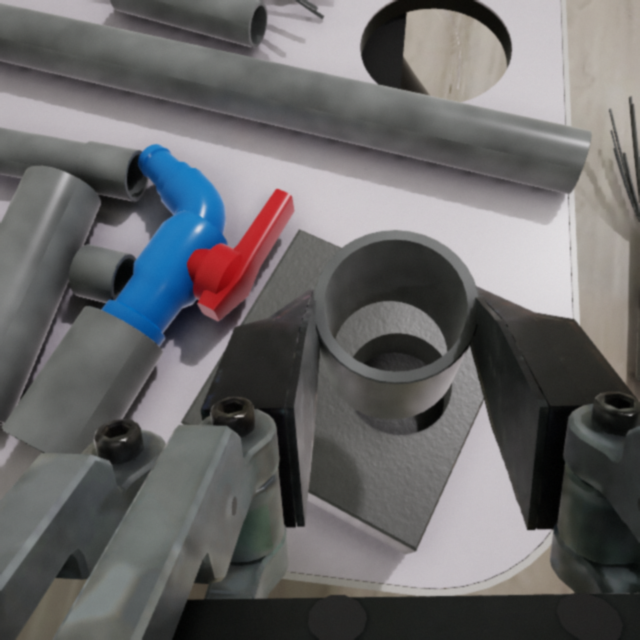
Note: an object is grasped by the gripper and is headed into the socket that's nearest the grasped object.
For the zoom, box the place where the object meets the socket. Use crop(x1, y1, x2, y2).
crop(260, 270, 550, 560)
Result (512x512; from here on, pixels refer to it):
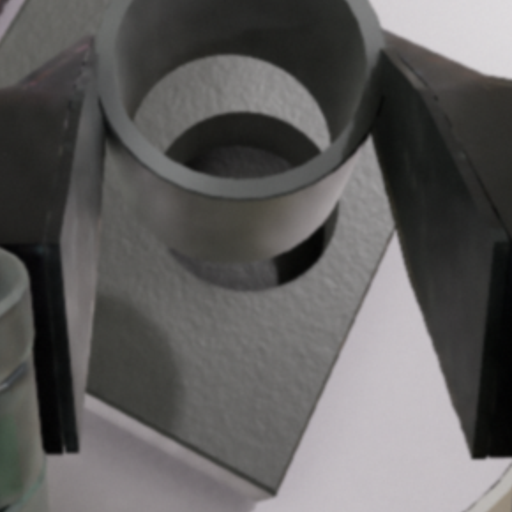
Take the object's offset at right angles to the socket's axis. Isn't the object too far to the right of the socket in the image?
No
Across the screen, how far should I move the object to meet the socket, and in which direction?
3.8 mm to the right
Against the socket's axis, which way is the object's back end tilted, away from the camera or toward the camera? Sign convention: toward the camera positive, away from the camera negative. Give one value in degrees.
+1
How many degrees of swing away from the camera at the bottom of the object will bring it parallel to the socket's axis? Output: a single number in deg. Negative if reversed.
-1
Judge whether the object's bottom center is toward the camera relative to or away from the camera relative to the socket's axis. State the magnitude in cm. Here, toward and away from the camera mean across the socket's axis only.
Toward, 0.66 cm
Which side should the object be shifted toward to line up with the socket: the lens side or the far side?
the far side
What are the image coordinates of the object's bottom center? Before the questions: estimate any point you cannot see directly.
(229, 147)
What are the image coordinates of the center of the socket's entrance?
(244, 198)
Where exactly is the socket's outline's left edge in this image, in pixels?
(153, 180)
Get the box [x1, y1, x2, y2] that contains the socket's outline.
[152, 112, 338, 290]
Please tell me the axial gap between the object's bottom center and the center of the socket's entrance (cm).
4.53 cm
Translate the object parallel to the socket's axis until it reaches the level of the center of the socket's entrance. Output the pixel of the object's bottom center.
(217, 229)
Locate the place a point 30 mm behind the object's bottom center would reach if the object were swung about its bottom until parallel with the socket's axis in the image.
(241, 63)
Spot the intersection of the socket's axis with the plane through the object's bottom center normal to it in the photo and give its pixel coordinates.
(264, 109)
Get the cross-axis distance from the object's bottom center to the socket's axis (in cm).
0.77 cm
